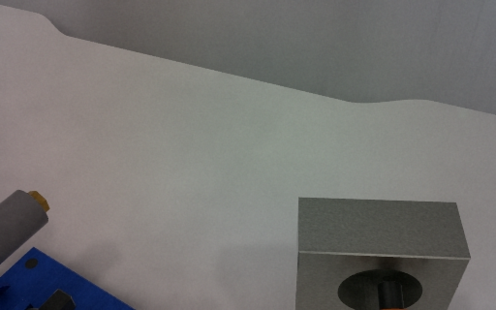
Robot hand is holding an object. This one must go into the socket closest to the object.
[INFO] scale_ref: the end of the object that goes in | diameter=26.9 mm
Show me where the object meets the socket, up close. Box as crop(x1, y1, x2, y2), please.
crop(310, 130, 490, 310)
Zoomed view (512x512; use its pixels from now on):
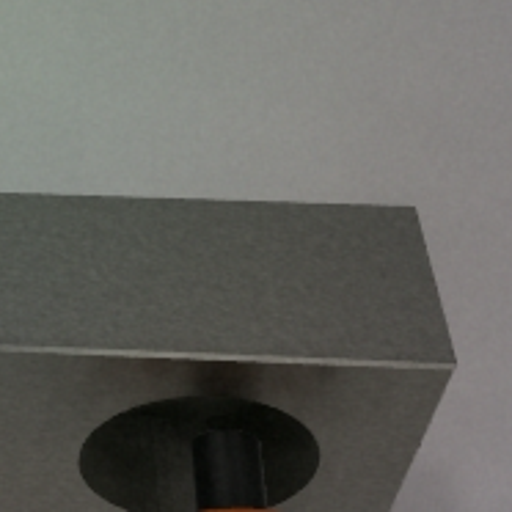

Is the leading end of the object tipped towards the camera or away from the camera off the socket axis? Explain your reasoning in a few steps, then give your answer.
If it were straight, the object would be seen about 58° from end-on
It's seen about 70° from end-on
Its tail end leans 70 - 58 = 12° away from the camera, so its leading end points towards the camera
Answer: Towards

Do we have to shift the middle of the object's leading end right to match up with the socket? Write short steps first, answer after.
Leading end at (224, 439), socket at (197, 462)
Gap along the axis ≈ 1.5 mm
Pushed straight in, it lands at (223, 429)
Its miss has a component of 29.3 px right
Scale that way ≈ 7.55 px/mm
Offset = 29.3 / 7.55 = 3.9 mm
Answer: No

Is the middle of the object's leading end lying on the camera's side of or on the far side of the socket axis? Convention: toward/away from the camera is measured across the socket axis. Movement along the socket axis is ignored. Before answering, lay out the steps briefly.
Leading end at (224, 439), socket at (197, 462)
Gap along the axis ≈ 1.5 mm
Pushed straight in, it lands at (223, 429)
Its miss has a component of 30.6 px towards the camera
Scale that way ≈ 3.96 px/mm
Offset = 30.6 / 3.96 = 7.7 mm
Answer: Camera's side

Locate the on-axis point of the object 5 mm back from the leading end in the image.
(228, 476)

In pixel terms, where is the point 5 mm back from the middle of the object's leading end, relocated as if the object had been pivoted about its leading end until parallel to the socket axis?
(228, 472)

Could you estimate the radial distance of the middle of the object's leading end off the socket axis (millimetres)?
8.6
